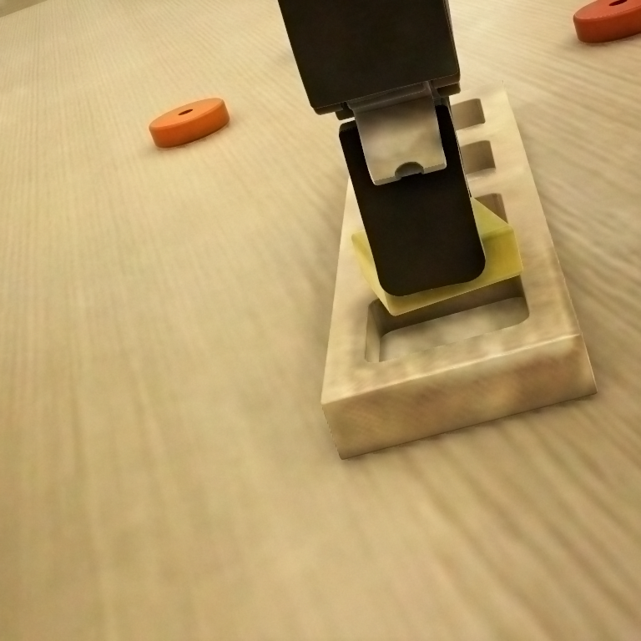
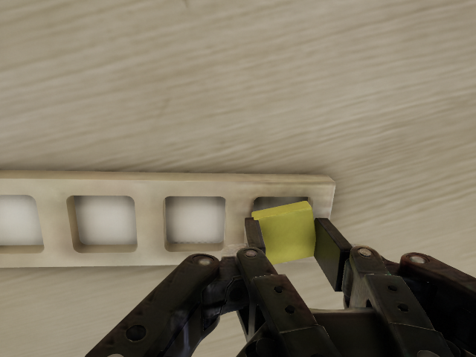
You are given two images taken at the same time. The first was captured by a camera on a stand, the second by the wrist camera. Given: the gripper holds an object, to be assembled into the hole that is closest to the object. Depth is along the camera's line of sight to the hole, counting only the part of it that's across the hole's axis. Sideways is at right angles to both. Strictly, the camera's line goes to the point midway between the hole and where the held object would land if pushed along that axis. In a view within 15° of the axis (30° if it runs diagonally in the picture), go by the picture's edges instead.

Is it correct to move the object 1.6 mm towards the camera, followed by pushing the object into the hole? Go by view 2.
No. That move goes the wrong way. Tilt the object's tail end 3° away from the camera, pivoting on its leading end. Turn it 14° clockwise, as seen from its tail end. Shift the object 1.6 mm away from the camera. Then push it straight in.
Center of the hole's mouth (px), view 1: (444, 309)
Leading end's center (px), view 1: (439, 275)
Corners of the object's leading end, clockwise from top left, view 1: (361, 277), (482, 237), (525, 274), (392, 318)
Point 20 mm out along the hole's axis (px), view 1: (418, 228)
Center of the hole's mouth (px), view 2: (281, 224)
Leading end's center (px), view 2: (282, 229)
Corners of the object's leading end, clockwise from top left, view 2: (250, 211), (306, 199), (313, 245), (260, 256)
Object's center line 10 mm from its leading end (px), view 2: (286, 237)
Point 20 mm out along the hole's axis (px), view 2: (289, 242)
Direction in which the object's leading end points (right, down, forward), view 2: [-0.06, -0.30, 0.95]
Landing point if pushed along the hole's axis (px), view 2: (279, 222)
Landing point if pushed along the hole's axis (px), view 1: (449, 306)

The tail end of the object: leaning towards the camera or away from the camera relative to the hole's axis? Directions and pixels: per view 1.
Away

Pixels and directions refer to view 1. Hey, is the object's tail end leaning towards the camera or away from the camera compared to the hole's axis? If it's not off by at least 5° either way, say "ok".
ok
